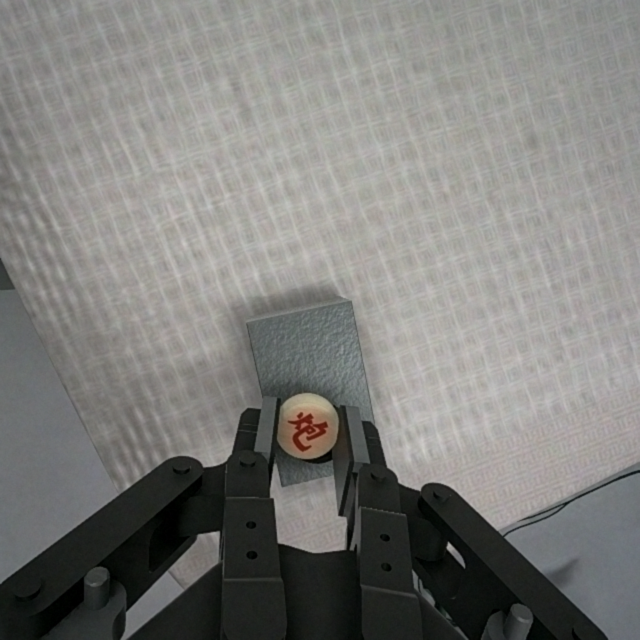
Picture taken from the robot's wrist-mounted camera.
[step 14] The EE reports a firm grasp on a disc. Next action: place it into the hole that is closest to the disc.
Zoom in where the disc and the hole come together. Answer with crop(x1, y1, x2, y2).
crop(220, 320, 400, 500)
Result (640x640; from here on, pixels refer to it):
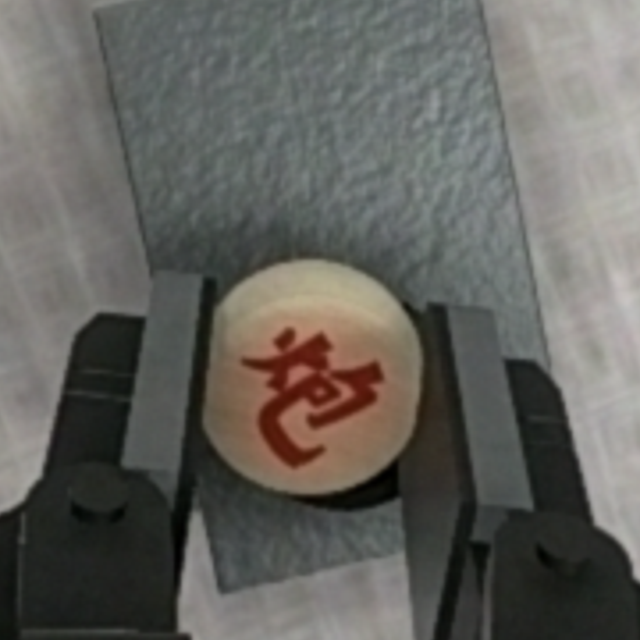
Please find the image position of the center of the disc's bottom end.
(308, 352)
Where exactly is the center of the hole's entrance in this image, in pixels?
(349, 401)
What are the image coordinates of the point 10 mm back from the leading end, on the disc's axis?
(310, 398)
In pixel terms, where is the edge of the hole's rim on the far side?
(383, 505)
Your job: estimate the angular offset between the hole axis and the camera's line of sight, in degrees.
19°
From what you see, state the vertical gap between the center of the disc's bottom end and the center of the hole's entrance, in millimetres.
7.0 mm
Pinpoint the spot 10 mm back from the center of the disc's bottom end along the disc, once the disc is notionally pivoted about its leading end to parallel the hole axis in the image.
(317, 379)
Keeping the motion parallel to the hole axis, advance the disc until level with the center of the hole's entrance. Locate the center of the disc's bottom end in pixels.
(303, 334)
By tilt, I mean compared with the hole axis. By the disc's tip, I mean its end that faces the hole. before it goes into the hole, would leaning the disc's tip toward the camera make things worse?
yes
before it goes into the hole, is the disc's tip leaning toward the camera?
yes
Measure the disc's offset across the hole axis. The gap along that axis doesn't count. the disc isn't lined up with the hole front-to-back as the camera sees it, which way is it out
forward, toward the camera
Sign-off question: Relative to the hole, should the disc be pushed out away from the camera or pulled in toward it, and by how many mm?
Out away from the camera, 9.1 mm
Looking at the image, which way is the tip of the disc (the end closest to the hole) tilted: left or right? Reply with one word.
right
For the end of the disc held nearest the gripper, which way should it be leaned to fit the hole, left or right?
right
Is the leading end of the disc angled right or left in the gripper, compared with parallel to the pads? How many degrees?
0°
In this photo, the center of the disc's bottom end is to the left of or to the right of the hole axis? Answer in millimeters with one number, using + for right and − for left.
-2.6
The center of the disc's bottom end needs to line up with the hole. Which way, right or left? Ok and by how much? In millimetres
right, 2.6 mm
